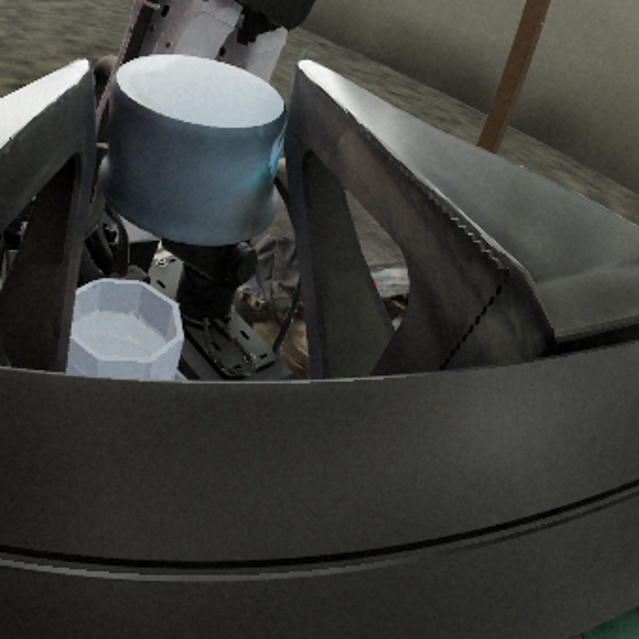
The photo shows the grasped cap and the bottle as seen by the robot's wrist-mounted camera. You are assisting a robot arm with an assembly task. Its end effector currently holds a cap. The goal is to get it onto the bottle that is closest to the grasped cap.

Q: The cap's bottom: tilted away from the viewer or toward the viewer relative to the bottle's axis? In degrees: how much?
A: 5° away
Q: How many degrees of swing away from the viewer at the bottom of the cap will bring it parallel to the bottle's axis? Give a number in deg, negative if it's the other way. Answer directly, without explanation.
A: -5
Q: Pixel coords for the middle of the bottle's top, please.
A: (123, 317)
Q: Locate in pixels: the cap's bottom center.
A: (188, 188)
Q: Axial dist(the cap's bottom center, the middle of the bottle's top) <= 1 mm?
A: No
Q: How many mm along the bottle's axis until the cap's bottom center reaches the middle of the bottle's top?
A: 35 mm
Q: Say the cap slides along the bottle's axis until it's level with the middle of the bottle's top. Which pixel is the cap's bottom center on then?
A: (160, 324)
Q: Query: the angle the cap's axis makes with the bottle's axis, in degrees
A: 6
